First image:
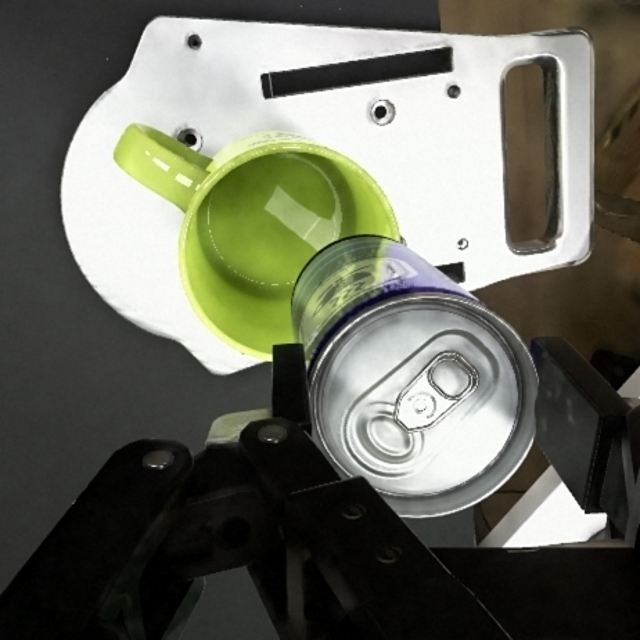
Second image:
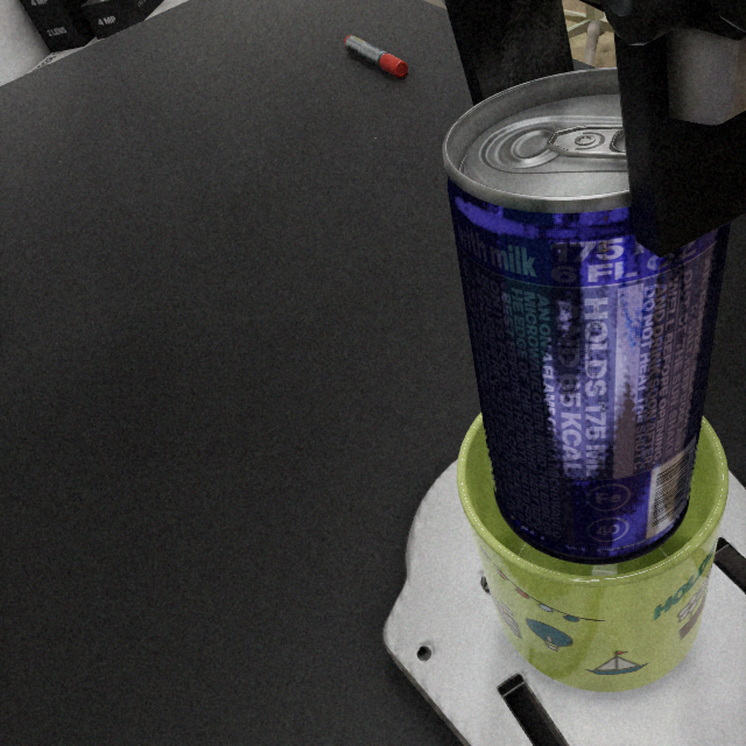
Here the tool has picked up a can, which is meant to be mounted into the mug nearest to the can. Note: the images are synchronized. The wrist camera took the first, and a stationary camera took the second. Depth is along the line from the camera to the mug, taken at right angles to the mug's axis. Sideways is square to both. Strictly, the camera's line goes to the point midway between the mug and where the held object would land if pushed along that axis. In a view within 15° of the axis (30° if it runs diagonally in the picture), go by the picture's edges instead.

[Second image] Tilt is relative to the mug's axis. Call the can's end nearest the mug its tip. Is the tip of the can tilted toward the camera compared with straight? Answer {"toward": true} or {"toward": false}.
{"toward": true}
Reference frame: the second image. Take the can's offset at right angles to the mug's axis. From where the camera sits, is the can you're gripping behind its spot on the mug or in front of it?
In front
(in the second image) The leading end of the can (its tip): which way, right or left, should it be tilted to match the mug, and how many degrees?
Right, 2°
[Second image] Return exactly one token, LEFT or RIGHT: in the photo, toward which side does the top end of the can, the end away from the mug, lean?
RIGHT
